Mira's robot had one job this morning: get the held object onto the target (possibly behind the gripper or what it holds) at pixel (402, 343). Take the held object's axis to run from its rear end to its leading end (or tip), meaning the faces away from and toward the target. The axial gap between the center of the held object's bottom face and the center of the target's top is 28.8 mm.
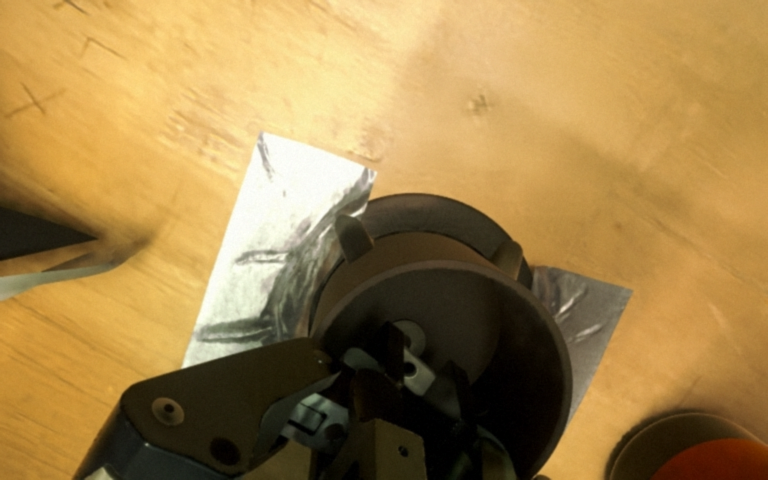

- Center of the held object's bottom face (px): (407, 366)
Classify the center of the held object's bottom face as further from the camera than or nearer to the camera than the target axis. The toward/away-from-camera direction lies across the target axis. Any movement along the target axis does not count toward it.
Nearer
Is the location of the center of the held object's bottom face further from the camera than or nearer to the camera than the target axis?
Nearer
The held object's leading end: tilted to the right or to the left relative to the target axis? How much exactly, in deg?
0 deg
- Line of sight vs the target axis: 22 deg
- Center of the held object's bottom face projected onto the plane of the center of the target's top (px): (400, 336)
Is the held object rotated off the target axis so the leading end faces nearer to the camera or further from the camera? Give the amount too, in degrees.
0 deg
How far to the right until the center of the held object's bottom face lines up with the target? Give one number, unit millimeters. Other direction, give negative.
0.0
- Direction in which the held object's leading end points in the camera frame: [-0.05, -0.18, 0.98]
